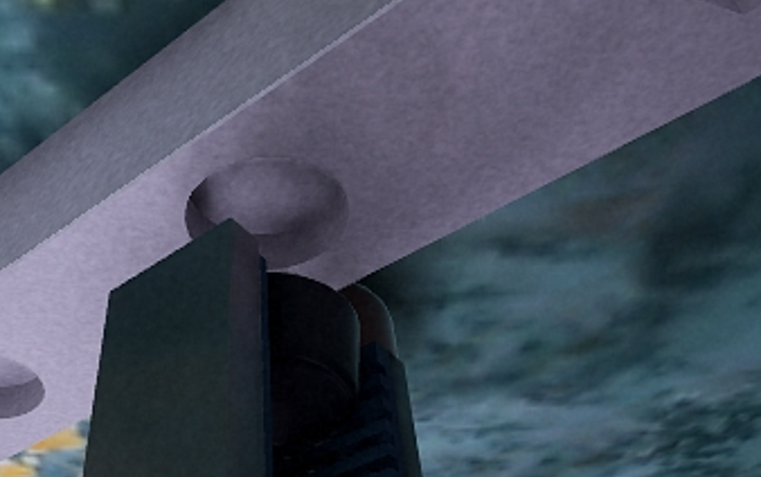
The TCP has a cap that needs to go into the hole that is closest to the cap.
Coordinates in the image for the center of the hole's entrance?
(267, 217)
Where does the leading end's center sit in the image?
(272, 325)
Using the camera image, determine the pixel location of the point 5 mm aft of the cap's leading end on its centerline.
(270, 353)
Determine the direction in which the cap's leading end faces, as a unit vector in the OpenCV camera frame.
[0.06, -0.82, 0.58]
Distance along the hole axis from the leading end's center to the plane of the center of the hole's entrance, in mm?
20 mm
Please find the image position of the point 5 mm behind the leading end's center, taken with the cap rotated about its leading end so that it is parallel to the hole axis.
(273, 353)
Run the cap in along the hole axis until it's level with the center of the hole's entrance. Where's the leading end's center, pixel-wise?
(266, 226)
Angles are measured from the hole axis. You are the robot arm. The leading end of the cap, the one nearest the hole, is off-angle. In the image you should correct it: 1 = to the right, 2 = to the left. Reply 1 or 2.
2
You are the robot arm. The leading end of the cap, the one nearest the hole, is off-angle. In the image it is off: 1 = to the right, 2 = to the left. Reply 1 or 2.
1
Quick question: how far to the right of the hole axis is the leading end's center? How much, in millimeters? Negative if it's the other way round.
0
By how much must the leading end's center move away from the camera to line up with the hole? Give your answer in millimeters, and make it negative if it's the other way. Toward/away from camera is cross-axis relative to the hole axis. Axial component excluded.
-2
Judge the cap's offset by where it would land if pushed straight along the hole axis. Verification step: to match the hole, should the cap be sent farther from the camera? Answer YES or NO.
NO
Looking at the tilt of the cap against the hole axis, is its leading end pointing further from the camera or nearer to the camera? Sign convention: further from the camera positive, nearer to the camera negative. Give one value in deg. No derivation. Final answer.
+1
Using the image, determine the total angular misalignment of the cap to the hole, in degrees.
5°
